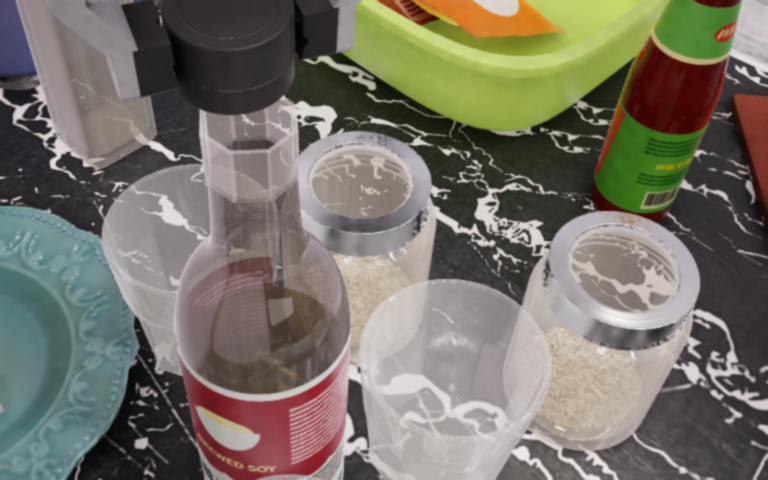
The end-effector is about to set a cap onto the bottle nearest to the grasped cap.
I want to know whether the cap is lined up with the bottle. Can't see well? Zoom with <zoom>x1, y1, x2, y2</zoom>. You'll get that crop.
<zoom>100, 0, 340, 240</zoom>
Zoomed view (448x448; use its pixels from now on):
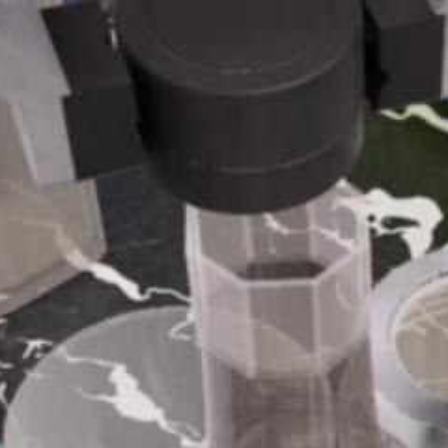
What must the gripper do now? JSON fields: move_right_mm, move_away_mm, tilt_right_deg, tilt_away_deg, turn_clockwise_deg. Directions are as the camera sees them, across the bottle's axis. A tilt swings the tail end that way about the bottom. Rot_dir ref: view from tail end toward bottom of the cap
{"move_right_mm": 3.2, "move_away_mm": -3.6, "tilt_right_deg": 0, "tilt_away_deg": 4, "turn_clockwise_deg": 0}
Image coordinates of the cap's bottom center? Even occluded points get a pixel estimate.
[248, 134]
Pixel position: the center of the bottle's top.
[277, 223]
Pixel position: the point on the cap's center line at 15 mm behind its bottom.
[241, 54]
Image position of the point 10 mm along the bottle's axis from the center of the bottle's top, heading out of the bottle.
[273, 172]
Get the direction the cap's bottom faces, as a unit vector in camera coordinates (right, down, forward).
[-0.07, 0.59, 0.81]
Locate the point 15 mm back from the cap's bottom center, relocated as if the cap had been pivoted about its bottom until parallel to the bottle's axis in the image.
[240, 49]
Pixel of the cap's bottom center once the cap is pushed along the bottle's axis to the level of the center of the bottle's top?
[254, 208]
